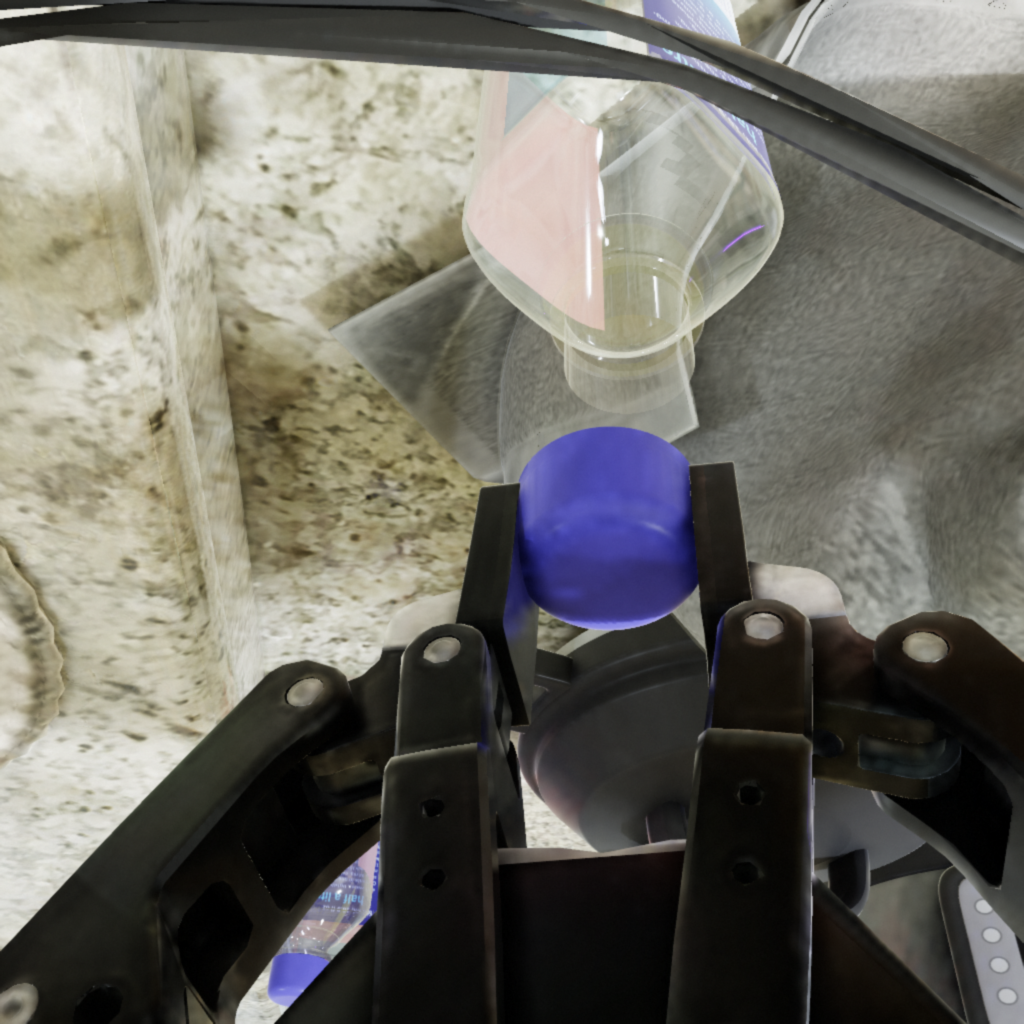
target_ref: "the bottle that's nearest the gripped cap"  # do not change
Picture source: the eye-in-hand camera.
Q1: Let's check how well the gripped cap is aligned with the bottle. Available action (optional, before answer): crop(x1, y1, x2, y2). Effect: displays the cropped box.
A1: crop(320, 220, 780, 680)
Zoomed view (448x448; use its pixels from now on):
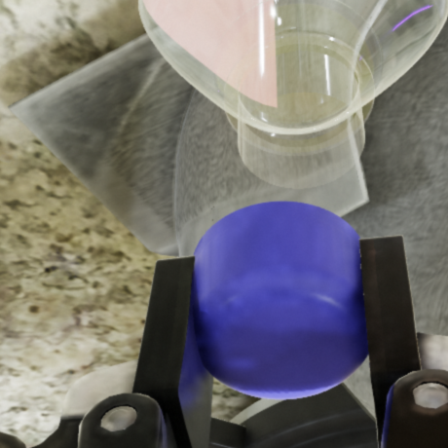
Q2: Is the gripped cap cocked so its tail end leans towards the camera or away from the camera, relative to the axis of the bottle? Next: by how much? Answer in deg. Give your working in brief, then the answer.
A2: Leading end at (278, 267)
20 mm back along its center line: (283, 350)
If it were straight, that would be at (280, 358)
The difference has a component of 7.0 px towards the camera
At about 3.63 px/mm, that's 7.0 / 3.63 = 1.9 mm
Its tail end leans asin(1.9 / 20) = 5° that way, so its leading end points away from the camera
=> towards, 5 deg
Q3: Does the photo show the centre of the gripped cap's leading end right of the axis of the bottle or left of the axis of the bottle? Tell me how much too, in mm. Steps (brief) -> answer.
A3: Leading end at (278, 267), bottle at (301, 142)
Gap along the axis ≈ 33.7 mm
Pushed straight on, it lands at (276, 143)
Its miss has a component of 25.1 px left
Scale that way ≈ 5.0 px/mm
Offset = 25.1 / 5.0 = 5.0 mm
=> left, 5.0 mm
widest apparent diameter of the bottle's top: 128 px
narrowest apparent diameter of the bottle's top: 96 px
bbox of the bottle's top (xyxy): [237, 92, 365, 189]
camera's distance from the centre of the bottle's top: 20.0 cm
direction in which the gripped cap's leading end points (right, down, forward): [0.03, -0.69, 0.72]
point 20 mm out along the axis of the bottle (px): (304, 213)
